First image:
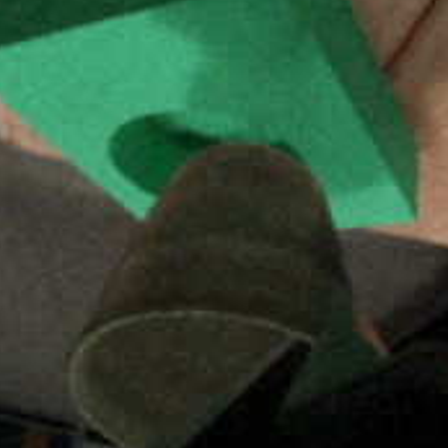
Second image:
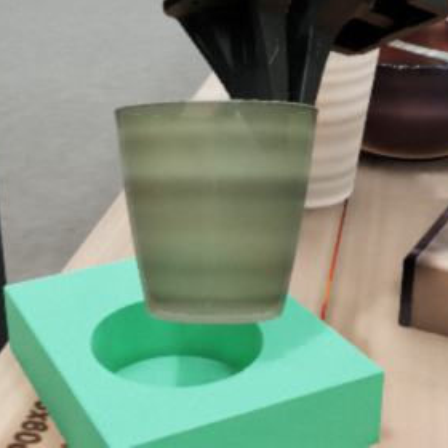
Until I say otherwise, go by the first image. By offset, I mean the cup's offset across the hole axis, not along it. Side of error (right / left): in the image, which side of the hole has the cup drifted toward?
Right
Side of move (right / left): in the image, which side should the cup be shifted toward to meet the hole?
Left
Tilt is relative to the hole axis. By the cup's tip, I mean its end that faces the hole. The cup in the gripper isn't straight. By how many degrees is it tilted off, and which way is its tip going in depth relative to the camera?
23°, tip away from the camera
